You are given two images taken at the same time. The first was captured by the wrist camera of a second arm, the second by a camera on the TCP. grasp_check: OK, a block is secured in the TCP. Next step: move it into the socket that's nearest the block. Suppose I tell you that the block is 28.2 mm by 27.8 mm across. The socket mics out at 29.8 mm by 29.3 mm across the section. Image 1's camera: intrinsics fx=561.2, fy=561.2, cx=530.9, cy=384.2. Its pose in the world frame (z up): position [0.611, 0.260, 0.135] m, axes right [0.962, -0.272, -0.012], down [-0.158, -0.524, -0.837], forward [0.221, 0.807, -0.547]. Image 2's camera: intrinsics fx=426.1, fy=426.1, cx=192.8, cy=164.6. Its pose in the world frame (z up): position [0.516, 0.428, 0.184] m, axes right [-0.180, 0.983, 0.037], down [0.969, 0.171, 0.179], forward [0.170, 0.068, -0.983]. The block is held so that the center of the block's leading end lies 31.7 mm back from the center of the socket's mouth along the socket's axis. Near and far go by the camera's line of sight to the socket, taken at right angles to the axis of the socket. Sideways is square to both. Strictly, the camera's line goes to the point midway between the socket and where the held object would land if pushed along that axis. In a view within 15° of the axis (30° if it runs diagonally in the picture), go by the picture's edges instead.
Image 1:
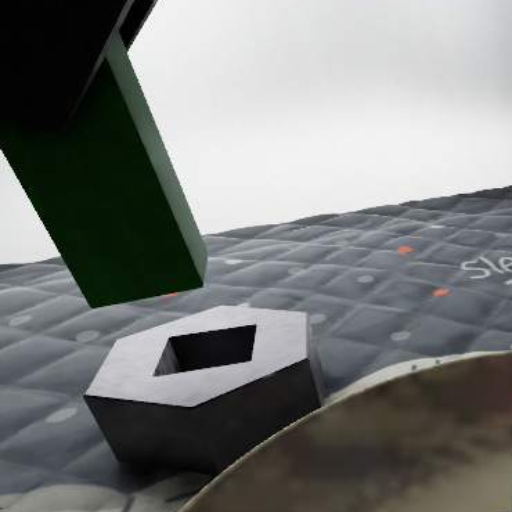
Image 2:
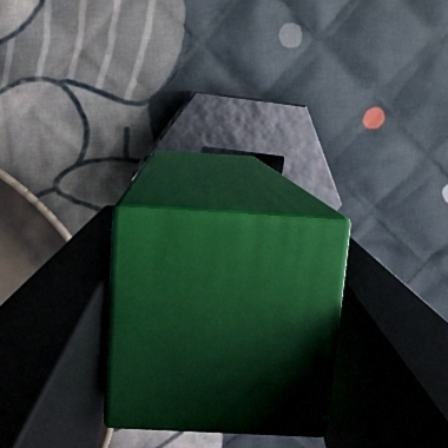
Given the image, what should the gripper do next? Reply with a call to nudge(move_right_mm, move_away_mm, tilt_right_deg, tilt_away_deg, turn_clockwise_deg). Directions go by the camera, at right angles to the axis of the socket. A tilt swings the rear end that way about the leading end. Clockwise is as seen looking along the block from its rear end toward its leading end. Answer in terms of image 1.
nudge(7.0, 13.6, 3, 0, 3)
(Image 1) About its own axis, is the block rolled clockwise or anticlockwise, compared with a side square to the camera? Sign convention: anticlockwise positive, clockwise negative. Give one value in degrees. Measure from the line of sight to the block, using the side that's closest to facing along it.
-14
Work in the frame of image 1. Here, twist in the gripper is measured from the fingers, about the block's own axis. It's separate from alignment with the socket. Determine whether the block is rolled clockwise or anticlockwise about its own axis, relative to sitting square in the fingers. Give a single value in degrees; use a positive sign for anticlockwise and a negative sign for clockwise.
-1
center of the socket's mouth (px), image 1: (208, 348)
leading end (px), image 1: (155, 280)
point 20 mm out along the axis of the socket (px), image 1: (188, 295)
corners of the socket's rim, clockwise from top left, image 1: (169, 336), (257, 323), (251, 361), (151, 377)
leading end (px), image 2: (201, 203)
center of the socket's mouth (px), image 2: (237, 192)
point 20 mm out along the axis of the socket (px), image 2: (246, 208)
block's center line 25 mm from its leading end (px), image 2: (205, 228)
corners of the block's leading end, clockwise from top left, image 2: (153, 149), (255, 155), (247, 255), (148, 250)
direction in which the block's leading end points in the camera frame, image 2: [-0.02, -0.13, 0.99]
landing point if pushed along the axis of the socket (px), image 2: (196, 179)
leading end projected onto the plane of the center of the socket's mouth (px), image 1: (192, 371)
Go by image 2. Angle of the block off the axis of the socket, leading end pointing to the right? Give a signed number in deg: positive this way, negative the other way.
+1
